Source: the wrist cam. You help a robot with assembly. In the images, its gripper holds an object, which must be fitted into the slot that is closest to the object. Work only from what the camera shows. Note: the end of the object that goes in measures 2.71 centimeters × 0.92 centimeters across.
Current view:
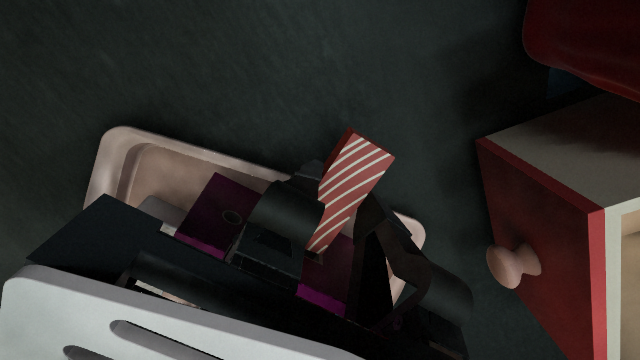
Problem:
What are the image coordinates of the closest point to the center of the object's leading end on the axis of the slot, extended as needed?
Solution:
(300, 244)

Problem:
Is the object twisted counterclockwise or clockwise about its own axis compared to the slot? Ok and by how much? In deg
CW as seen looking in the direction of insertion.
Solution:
Counterclockwise, 9 degrees

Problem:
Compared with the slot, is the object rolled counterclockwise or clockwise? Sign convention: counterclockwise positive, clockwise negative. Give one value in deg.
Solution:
9

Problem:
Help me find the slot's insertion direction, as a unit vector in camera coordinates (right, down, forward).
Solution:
[-0.51, 0.79, 0.35]

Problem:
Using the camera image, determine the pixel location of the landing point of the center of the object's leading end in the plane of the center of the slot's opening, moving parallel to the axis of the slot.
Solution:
(298, 246)

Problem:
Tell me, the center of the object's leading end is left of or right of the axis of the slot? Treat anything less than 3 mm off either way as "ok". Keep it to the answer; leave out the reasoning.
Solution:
ok

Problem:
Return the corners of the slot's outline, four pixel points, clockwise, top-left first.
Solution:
(277, 232), (318, 251), (319, 262), (276, 243)

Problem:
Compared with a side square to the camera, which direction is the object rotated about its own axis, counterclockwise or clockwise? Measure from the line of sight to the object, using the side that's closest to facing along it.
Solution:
Counterclockwise

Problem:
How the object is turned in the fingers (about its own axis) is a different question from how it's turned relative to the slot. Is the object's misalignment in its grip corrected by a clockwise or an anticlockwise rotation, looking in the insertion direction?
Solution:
Clockwise

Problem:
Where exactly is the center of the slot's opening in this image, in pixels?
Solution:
(298, 247)

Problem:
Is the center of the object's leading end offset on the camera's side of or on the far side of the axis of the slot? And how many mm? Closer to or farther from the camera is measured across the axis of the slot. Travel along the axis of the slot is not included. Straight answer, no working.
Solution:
Far side, 0.8 mm

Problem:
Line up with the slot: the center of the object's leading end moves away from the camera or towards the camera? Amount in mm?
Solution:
Towards, 0.8 mm

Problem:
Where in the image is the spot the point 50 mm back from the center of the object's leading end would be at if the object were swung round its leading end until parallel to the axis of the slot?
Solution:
(346, 175)

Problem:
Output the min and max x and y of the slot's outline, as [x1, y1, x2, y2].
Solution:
[276, 232, 319, 262]

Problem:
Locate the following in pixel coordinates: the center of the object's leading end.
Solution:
(300, 243)

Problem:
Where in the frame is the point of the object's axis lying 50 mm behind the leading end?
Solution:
(348, 176)

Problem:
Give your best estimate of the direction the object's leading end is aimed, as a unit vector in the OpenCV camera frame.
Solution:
[-0.52, 0.77, 0.36]

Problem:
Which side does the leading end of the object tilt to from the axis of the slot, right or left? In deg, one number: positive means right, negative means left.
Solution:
-1
